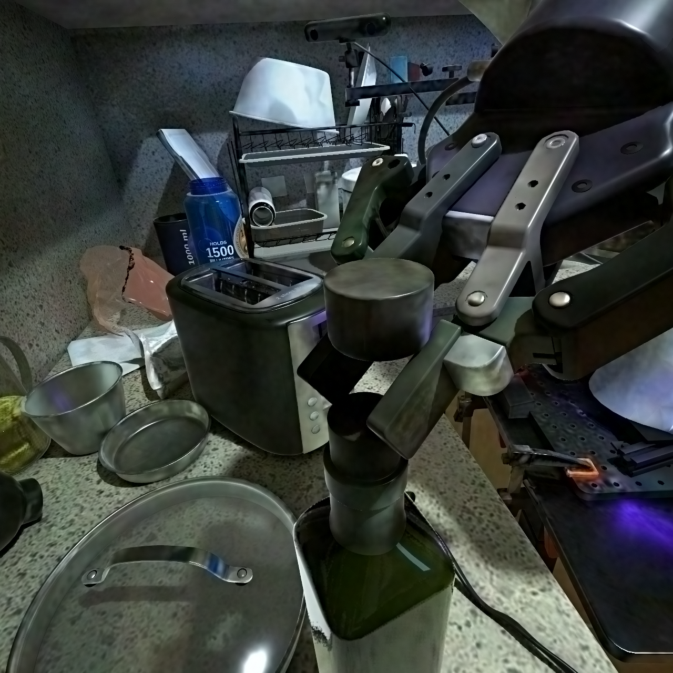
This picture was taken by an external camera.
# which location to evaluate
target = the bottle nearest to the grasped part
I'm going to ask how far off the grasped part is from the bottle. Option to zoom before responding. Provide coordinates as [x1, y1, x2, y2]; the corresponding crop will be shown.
[270, 220, 540, 490]
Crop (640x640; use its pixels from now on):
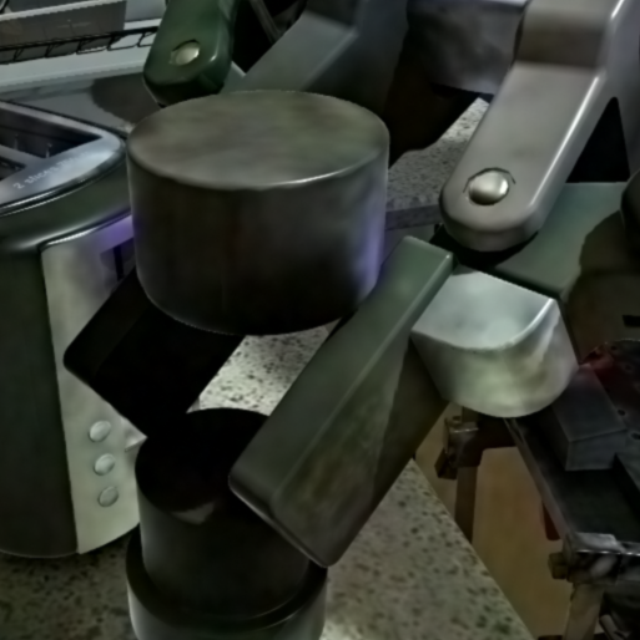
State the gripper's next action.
Move the grasped part 5 mm left and 2 mm closer to the camera. Then slide it straight on.
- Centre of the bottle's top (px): (222, 459)
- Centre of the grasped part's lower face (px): (257, 273)
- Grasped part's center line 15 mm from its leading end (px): (255, 163)
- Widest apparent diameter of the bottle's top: 177 px
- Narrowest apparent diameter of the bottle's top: 119 px
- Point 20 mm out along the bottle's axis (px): (218, 340)
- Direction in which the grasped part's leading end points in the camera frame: [0.07, 0.87, 0.49]
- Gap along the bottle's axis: 29 mm
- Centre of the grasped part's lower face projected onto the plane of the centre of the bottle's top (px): (259, 450)
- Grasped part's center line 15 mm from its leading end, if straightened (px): (256, 163)
